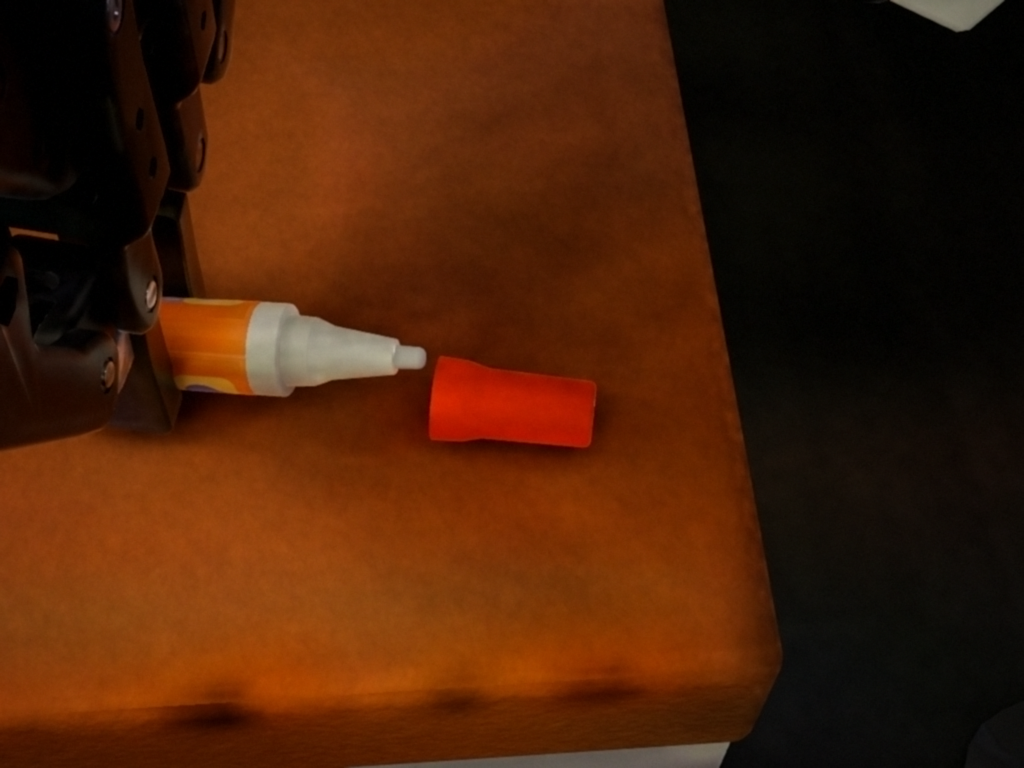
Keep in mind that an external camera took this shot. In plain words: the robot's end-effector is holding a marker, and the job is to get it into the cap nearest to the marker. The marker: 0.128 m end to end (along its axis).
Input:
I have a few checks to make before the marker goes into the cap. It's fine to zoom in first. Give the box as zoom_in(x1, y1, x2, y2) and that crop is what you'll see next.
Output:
zoom_in(230, 220, 510, 500)
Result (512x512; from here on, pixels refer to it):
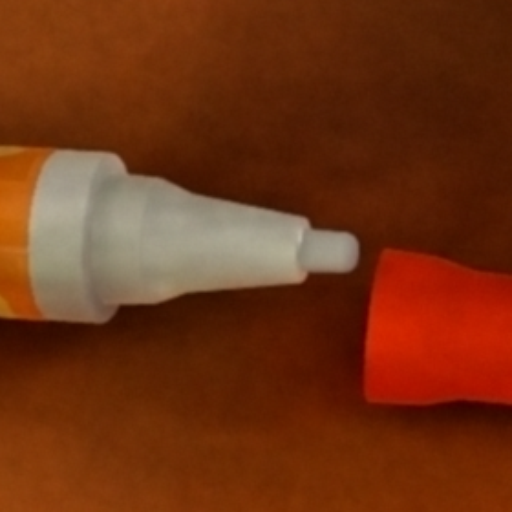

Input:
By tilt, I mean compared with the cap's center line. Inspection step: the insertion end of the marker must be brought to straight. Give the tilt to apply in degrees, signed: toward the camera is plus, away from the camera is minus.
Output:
-5°

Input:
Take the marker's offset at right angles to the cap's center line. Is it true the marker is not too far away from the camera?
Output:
Yes

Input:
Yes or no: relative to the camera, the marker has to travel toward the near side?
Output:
No

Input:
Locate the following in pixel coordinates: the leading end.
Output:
(357, 253)

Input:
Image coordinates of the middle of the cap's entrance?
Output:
(376, 325)

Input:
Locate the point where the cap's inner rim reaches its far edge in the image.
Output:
(383, 325)

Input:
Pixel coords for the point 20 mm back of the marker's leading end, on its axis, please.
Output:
(148, 240)

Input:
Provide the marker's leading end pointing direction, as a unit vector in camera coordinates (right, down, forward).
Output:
[0.99, 0.06, -0.13]

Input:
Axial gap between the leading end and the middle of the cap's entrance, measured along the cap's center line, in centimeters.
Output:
0.17 cm

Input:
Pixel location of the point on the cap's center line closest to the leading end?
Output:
(358, 323)

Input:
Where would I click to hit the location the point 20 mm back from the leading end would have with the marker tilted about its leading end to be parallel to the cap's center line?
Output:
(145, 230)

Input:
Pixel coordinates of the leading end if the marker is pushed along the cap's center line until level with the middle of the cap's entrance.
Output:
(375, 255)

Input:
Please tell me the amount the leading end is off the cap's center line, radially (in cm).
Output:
0.96
